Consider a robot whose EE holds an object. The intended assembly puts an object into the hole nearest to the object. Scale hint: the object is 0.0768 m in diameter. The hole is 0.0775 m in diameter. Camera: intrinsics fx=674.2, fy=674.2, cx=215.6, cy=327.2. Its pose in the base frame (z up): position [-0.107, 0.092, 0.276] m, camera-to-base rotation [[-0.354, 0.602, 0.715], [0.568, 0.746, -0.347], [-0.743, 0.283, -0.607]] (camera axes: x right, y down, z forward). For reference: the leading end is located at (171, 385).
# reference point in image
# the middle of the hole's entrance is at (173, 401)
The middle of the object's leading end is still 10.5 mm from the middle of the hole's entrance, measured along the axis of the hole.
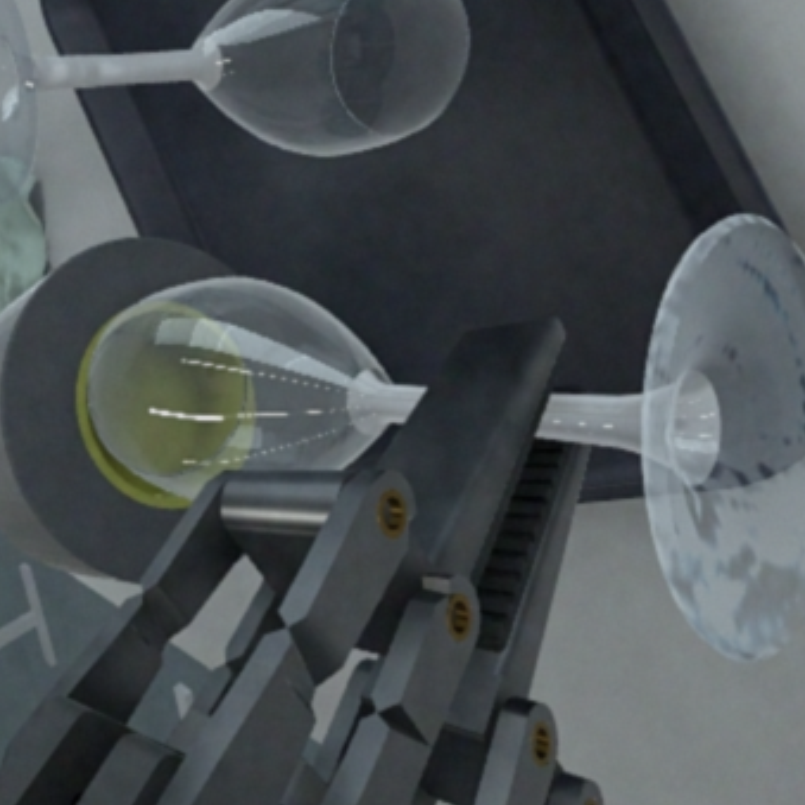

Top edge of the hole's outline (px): (148, 311)
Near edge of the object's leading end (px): (88, 407)
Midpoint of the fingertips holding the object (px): (526, 376)
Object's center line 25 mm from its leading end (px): (204, 388)
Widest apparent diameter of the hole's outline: 189 px
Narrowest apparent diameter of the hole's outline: 160 px
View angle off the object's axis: 28.3°
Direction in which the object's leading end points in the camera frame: [-0.53, 0.04, 0.85]
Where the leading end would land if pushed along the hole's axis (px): (158, 389)
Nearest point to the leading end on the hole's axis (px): (187, 397)
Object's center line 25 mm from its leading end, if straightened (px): (206, 375)
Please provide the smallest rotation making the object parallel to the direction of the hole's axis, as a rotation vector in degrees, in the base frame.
[-3, -6, 9]
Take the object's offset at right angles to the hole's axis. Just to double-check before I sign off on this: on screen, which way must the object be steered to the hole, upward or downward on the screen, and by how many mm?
Downward, 6.3 mm
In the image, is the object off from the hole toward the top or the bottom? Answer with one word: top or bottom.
top
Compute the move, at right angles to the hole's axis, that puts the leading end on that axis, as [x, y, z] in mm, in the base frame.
[3.0, 6.2, -4.7]
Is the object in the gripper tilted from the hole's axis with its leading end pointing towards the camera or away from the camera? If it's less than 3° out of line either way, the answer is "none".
Away
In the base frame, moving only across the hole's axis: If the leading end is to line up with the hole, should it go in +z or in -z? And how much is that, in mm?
4.7 mm -z
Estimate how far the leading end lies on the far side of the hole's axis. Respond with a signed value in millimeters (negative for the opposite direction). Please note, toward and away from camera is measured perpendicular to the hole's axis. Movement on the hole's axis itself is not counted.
-5.5
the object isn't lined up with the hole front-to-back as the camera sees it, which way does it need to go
back, away from the camera
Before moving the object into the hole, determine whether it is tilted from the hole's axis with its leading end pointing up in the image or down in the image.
Up
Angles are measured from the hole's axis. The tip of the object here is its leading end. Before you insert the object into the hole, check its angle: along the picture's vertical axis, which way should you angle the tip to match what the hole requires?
Down
